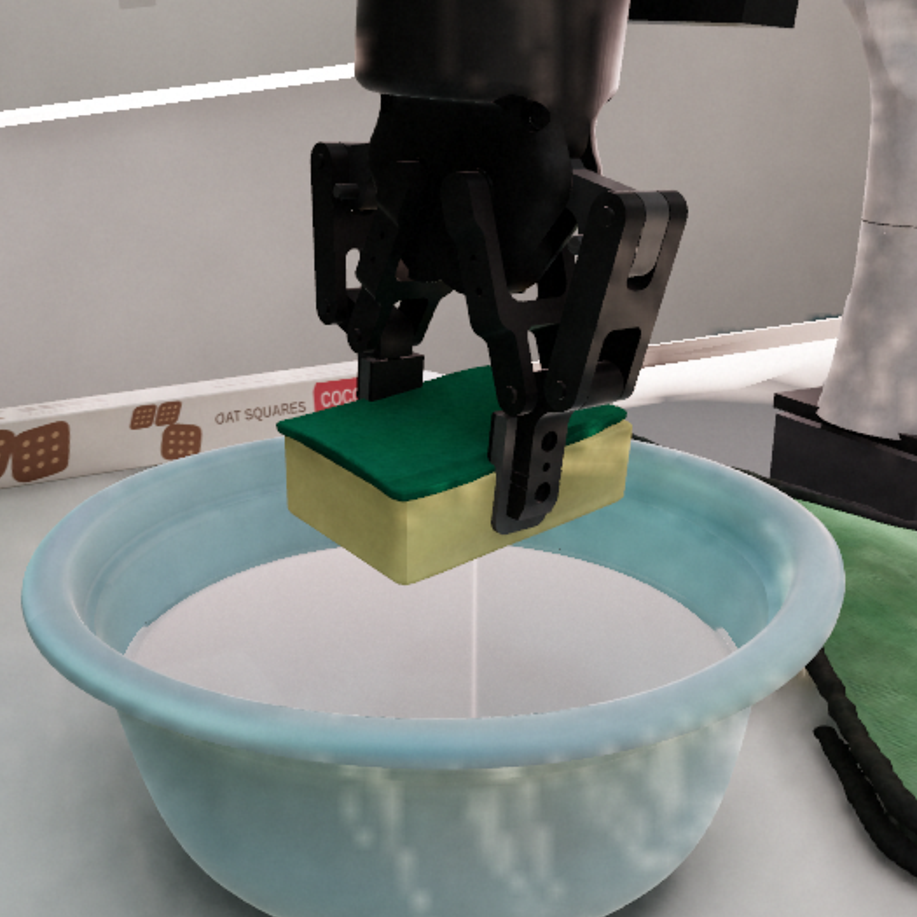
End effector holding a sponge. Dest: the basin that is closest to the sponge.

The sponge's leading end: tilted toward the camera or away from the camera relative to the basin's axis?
Away

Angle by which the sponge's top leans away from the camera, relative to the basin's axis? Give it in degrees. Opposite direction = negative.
-6

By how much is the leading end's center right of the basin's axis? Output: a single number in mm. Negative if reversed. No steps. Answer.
9.0

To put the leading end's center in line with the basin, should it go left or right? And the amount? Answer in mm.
Left, 9.0 mm

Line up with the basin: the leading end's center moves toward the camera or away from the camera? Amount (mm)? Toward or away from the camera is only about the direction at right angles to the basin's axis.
Toward, 6.1 mm

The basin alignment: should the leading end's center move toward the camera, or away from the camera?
Toward

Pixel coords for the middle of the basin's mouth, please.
(427, 582)

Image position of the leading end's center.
(454, 505)

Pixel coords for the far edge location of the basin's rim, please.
(429, 478)

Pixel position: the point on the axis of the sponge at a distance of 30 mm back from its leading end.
(456, 421)

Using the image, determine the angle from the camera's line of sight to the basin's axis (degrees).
66°

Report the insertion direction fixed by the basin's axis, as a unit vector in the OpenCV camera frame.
[0.03, 0.94, 0.34]

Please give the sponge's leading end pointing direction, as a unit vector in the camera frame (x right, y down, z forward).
[0.01, 0.90, 0.44]

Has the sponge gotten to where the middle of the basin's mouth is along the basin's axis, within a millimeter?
No

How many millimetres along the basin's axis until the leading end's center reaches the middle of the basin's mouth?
25.0 mm

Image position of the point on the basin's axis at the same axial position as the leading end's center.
(426, 512)

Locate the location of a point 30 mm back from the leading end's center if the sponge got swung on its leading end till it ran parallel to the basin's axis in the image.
(454, 418)
